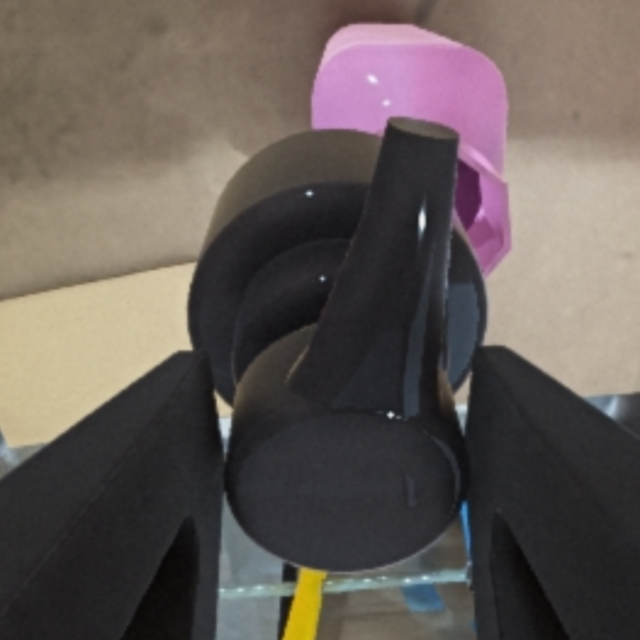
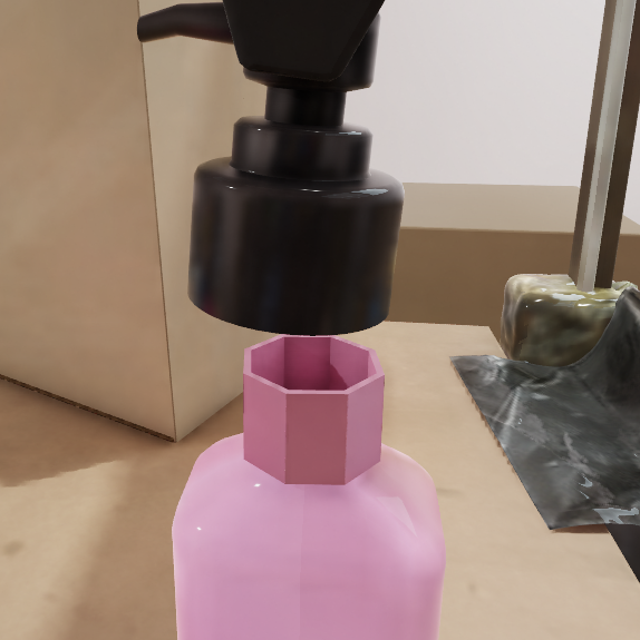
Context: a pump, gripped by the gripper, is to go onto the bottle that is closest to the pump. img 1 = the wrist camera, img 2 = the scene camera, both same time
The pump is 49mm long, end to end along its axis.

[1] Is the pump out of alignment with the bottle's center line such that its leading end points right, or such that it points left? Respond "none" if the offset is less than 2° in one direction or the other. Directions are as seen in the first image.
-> none
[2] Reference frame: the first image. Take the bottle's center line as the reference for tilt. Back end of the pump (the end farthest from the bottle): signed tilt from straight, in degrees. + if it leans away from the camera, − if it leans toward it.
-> 4.5°
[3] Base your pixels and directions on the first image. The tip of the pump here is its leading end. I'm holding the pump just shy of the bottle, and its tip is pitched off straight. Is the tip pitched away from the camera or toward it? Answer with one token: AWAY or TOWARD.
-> TOWARD
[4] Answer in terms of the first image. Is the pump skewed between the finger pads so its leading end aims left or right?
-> left
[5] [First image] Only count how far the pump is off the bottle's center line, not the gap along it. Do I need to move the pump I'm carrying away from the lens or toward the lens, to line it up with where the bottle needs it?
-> I need to move it away from the lens.
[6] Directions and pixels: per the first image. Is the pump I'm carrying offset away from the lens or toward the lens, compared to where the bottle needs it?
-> It's offset toward the lens.
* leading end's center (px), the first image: (334, 250)
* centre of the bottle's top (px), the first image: (429, 227)
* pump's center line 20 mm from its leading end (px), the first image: (338, 322)
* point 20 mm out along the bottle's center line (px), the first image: (445, 273)
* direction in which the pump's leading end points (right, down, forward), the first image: [-0.02, -0.51, 0.86]
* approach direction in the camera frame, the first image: [0.00, -0.45, 0.89]
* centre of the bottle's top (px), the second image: (311, 361)
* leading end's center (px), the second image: (287, 295)
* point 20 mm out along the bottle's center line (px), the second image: (313, 268)
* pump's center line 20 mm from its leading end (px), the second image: (297, 184)
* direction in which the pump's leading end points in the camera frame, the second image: [-0.07, 0.97, 0.24]
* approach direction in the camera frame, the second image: [0.01, 0.97, 0.25]
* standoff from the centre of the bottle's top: 20 mm
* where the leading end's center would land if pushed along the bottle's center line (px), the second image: (286, 397)
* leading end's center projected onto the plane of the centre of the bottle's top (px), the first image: (334, 208)
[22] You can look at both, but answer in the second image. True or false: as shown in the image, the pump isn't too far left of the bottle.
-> False
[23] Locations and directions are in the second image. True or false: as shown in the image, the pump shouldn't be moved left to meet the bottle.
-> True
